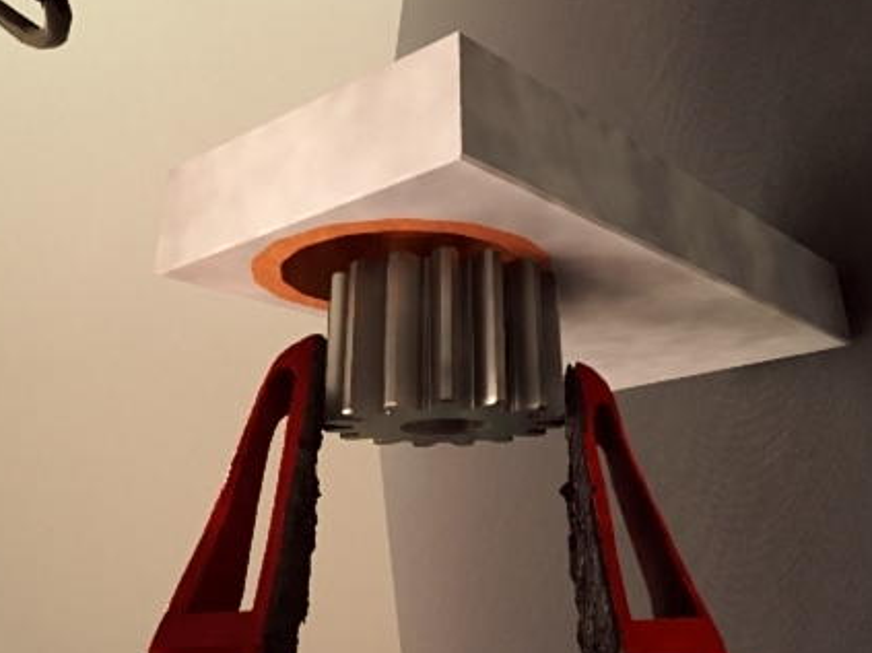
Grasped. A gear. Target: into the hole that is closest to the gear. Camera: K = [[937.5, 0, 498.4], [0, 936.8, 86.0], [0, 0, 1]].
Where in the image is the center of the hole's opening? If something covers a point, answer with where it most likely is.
(403, 274)

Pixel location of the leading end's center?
(444, 285)

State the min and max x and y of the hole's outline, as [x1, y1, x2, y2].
[280, 230, 523, 309]

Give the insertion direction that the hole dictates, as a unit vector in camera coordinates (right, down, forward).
[-0.04, -0.87, 0.49]

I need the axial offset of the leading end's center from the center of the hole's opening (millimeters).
0.2 mm

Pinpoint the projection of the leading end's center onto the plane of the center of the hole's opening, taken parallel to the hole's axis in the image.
(444, 283)

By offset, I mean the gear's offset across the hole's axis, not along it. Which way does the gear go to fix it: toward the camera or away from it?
Toward the camera, 5.9 mm.
